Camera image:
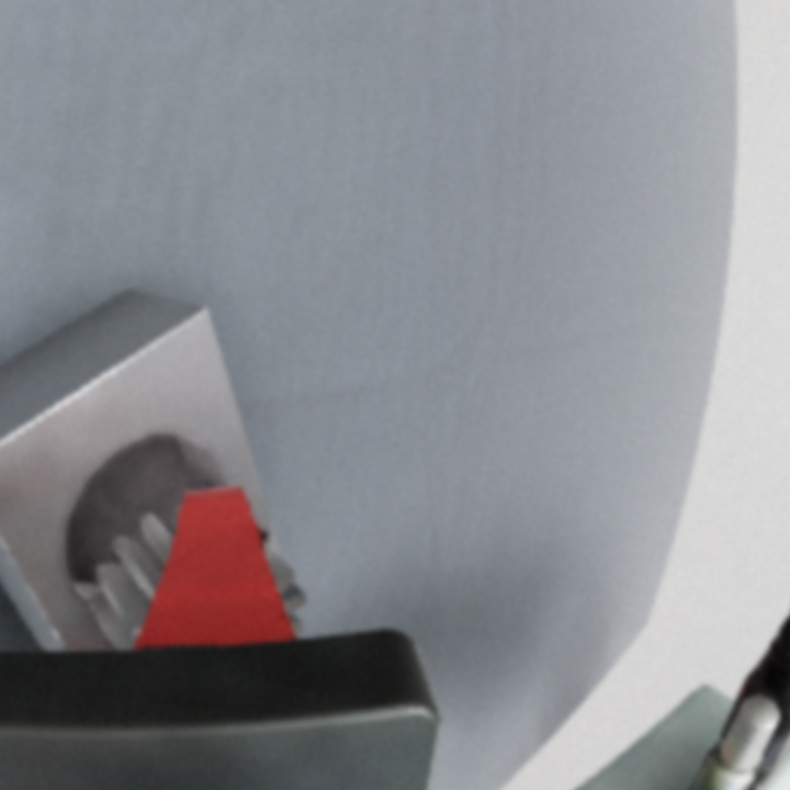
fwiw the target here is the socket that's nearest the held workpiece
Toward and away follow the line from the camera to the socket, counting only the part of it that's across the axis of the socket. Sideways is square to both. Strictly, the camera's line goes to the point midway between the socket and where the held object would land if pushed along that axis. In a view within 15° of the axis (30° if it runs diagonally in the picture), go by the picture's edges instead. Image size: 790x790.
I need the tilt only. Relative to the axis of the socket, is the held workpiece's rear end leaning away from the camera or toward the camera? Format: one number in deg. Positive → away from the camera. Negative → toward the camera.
-9.2
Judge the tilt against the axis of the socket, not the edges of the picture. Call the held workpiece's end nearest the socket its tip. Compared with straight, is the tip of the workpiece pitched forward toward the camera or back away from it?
The tip is pitched back away from the camera.
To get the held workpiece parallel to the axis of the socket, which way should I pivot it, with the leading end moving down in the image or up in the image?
down
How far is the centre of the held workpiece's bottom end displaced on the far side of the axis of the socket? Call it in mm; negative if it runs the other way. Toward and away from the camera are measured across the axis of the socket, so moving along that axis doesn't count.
7.8
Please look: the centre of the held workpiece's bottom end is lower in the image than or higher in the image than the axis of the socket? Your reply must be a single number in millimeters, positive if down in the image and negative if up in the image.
7.7
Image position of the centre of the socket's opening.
[149, 525]
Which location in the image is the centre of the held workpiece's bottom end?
[174, 580]
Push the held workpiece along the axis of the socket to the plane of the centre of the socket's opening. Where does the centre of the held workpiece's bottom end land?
[150, 563]
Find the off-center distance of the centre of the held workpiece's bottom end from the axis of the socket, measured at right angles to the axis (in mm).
11.0 mm
